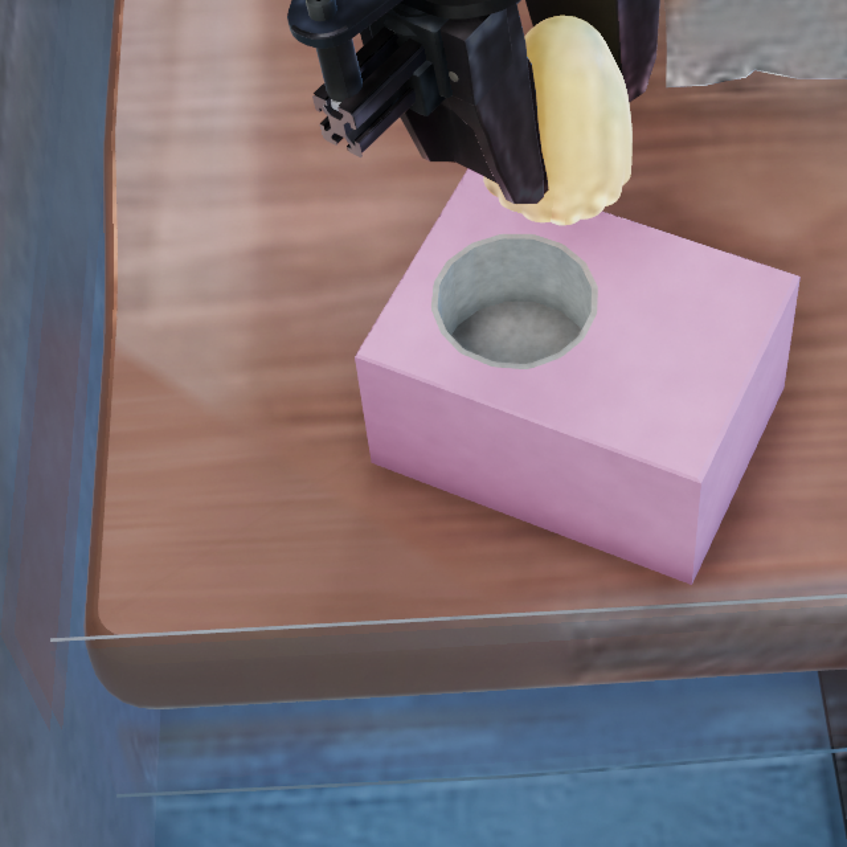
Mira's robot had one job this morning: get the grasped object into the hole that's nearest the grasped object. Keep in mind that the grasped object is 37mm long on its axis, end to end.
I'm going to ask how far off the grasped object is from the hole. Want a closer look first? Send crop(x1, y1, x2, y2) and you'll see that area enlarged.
crop(350, 0, 840, 490)
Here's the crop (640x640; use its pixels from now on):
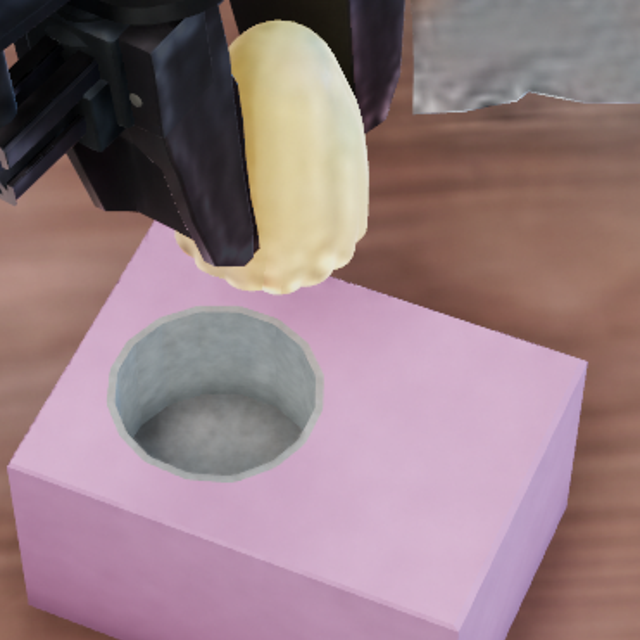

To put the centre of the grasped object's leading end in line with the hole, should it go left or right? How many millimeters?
8.8 mm left

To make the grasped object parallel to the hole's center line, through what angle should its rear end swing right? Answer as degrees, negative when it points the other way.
-4.3

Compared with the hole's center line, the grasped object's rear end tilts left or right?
right

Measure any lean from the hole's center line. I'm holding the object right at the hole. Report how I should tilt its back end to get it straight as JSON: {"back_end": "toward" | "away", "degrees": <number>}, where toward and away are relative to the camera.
{"back_end": "away", "degrees": 3.0}

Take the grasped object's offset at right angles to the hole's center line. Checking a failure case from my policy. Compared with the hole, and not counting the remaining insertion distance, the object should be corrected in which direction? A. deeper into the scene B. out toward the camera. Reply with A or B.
B

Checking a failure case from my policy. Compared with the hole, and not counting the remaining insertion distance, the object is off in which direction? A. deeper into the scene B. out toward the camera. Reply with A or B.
A

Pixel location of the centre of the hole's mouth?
(215, 392)

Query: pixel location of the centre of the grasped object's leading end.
(266, 213)

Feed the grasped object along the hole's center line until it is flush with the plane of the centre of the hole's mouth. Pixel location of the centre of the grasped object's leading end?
(268, 328)
